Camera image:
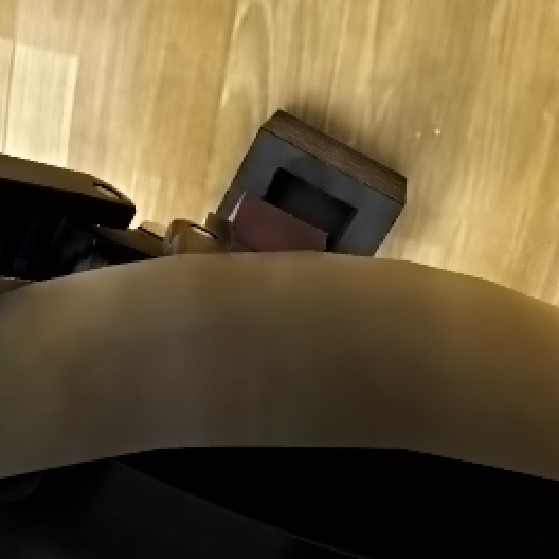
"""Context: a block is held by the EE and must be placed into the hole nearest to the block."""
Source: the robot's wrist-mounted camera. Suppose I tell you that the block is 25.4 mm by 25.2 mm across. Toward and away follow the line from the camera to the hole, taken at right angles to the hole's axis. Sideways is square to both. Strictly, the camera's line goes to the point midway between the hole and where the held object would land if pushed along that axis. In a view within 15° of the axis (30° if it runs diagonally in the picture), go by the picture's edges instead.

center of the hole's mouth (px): (297, 224)
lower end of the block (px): (265, 245)
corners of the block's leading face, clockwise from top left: (245, 189), (327, 233), (283, 297), (205, 256)
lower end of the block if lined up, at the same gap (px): (290, 239)
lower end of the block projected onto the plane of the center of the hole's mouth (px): (274, 230)
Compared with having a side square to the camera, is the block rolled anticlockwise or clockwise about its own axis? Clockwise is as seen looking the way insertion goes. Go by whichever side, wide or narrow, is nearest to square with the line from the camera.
clockwise
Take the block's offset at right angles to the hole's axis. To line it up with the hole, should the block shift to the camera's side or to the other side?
the camera's side
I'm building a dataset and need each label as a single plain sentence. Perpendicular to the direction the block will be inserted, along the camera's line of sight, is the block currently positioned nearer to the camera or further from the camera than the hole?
It is positioned further from the camera.
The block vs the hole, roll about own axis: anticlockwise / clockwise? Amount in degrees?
2.2 degrees clockwise
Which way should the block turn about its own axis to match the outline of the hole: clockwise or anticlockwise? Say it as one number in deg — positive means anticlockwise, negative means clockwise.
2.2
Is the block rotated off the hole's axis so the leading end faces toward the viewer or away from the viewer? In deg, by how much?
5.2 degrees toward
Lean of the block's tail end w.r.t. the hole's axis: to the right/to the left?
right
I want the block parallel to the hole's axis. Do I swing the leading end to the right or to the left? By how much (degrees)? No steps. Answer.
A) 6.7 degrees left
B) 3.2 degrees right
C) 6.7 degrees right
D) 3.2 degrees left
C
